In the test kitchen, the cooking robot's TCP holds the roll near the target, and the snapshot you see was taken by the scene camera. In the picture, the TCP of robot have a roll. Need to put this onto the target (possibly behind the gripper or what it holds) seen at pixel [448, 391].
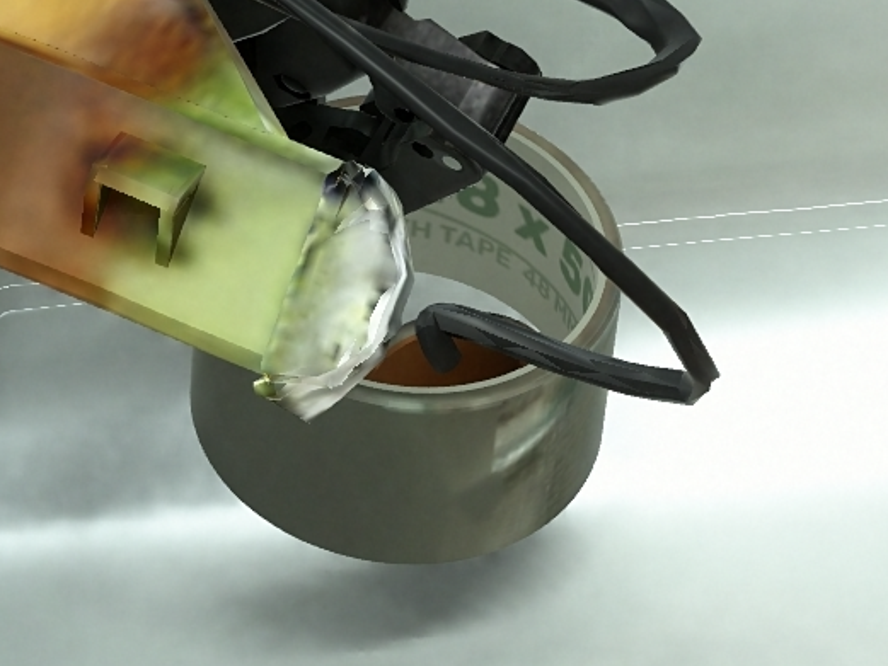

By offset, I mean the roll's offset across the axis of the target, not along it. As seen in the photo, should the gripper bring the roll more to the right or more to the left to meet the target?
It should bring it more to the right.

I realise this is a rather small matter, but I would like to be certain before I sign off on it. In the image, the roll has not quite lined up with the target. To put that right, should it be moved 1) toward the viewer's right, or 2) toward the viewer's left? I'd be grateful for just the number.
1

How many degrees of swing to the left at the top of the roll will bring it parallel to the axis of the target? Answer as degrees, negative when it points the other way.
+13

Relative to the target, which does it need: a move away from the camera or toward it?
away

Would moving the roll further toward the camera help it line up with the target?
No

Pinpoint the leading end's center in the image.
[396, 405]

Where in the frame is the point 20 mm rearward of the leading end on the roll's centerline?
[402, 339]

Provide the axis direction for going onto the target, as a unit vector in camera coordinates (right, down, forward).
[0.14, 0.69, 0.71]

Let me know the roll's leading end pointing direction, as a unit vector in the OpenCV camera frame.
[-0.09, 0.70, 0.71]

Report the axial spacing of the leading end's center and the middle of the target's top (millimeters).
13

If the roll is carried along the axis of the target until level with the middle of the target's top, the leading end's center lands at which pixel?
[406, 445]

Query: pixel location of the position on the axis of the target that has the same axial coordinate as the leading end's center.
[439, 350]
